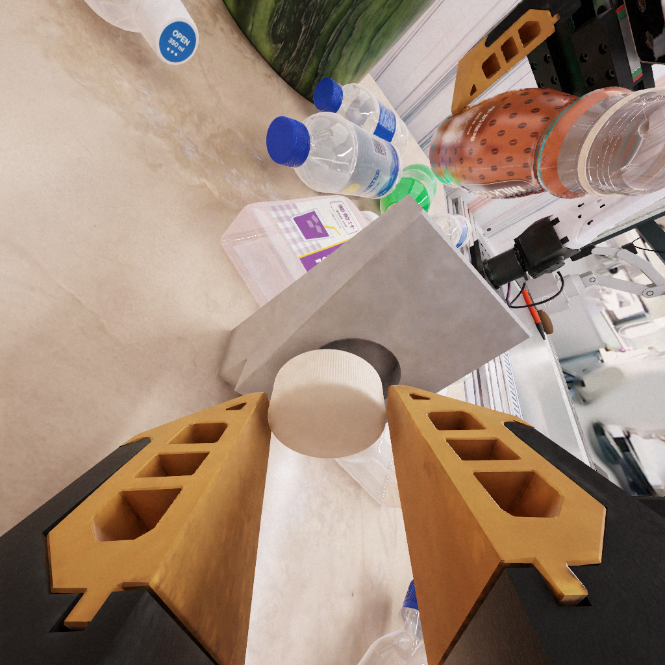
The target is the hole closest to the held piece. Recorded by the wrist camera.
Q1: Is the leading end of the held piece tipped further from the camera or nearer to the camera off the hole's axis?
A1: Further

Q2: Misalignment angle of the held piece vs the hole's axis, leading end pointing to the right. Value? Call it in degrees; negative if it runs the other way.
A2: -1

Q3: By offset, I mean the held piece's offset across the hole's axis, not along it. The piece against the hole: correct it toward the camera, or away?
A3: away

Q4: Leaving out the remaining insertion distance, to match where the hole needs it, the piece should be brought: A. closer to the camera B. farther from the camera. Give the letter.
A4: B
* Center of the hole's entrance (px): (352, 376)
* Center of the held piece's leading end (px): (328, 391)
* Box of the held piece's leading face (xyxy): [274, 348, 381, 427]
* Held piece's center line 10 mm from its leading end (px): (327, 415)
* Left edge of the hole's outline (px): (303, 376)
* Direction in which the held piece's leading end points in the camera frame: [0.02, -0.55, 0.84]

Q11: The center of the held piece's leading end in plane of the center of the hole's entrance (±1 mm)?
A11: No
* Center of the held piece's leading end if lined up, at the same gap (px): (352, 402)
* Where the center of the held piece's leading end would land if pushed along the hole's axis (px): (329, 366)
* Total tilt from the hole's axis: 2 degrees
